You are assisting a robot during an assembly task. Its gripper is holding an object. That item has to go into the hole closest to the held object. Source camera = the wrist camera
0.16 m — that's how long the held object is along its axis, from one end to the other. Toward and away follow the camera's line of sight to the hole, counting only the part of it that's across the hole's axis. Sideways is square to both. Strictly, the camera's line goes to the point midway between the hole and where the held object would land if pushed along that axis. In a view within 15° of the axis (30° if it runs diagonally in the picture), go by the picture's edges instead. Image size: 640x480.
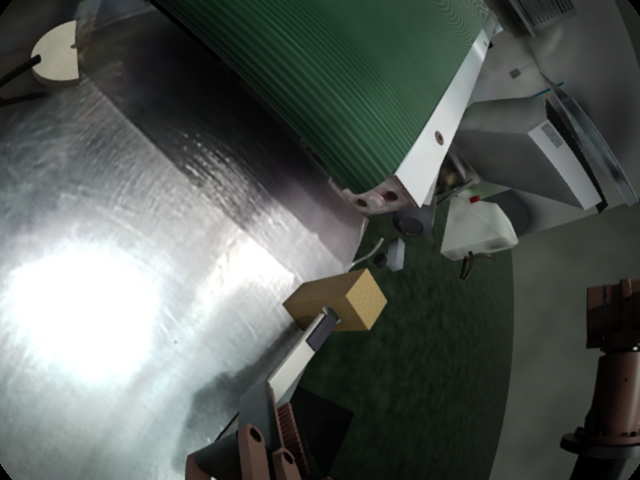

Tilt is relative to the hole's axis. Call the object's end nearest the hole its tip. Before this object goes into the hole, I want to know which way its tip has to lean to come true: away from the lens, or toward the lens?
Toward the lens
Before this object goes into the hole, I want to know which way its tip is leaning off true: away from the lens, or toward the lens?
Away from the lens
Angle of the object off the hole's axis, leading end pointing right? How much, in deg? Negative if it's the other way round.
-2
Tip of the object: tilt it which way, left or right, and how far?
2° to the right
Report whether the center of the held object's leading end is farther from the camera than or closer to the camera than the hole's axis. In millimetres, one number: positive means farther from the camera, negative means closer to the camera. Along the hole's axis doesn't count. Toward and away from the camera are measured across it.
0.3
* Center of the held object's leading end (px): (327, 319)
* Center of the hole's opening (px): (331, 314)
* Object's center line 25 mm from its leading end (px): (310, 343)
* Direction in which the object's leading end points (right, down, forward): [0.51, -0.50, 0.70]
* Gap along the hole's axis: 5.2 mm
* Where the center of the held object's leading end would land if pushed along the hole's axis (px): (331, 315)
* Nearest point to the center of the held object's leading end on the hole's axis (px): (327, 319)
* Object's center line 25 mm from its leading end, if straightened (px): (308, 343)
